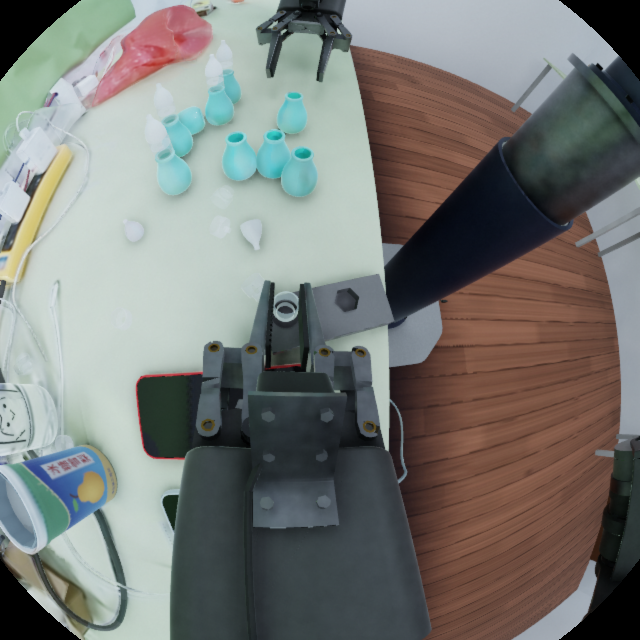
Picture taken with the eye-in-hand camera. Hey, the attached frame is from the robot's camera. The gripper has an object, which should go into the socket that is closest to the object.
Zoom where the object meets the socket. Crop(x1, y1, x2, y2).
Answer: crop(240, 270, 340, 370)
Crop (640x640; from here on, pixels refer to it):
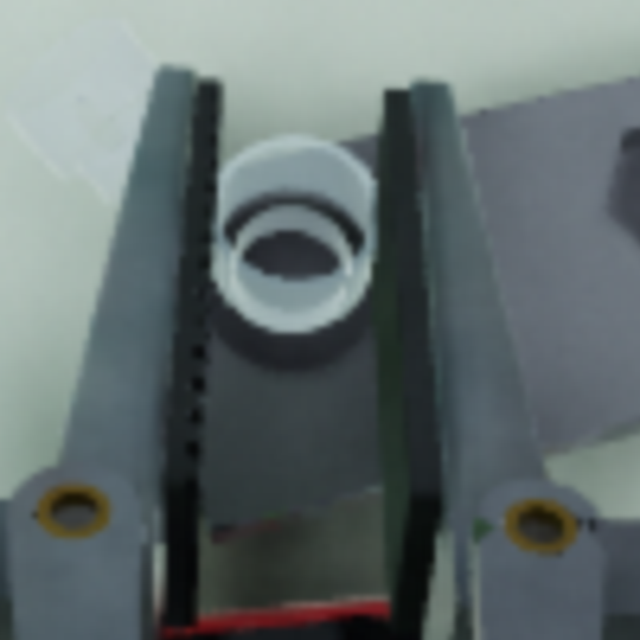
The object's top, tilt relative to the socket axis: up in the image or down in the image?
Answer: Up
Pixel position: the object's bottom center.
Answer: (289, 281)
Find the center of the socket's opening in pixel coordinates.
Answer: (290, 284)
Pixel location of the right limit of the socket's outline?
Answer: (380, 286)
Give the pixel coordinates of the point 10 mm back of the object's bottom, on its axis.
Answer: (292, 243)
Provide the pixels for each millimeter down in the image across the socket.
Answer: 7.8
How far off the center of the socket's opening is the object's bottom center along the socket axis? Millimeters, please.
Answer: Hard to tell when looking along the axis: roughly 0 to 10 mm. A side view would settle it.
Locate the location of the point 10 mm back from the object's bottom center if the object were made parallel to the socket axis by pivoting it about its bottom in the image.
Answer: (290, 262)
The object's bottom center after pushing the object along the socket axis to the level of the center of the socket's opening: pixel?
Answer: (289, 285)
